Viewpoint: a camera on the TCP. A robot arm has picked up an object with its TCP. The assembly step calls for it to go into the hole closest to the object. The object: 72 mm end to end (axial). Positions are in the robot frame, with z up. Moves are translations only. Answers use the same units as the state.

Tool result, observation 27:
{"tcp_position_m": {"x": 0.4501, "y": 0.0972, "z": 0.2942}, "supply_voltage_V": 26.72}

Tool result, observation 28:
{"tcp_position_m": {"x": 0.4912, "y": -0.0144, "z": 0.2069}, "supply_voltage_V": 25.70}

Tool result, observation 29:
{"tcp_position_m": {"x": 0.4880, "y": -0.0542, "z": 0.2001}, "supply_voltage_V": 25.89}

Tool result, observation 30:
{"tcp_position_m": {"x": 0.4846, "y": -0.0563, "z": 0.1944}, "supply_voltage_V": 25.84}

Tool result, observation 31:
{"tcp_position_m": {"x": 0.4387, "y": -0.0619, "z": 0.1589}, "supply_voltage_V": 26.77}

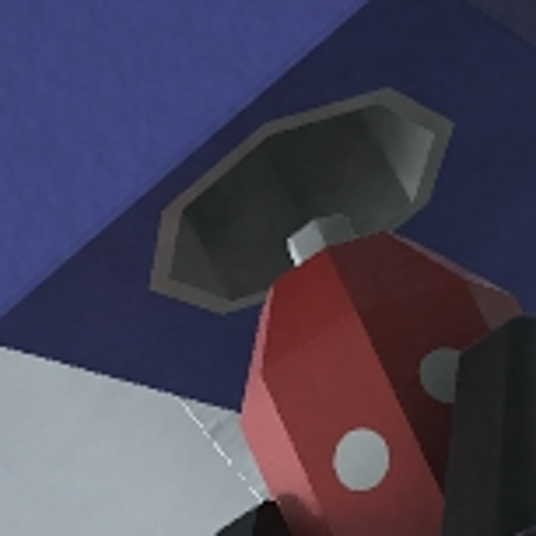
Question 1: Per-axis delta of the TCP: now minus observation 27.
{"x": -0.0114, "y": -0.1591, "z": -0.1353}
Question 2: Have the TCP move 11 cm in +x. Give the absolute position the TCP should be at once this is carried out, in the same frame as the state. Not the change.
{"x": 0.5487, "y": -0.0619, "z": 0.1589}
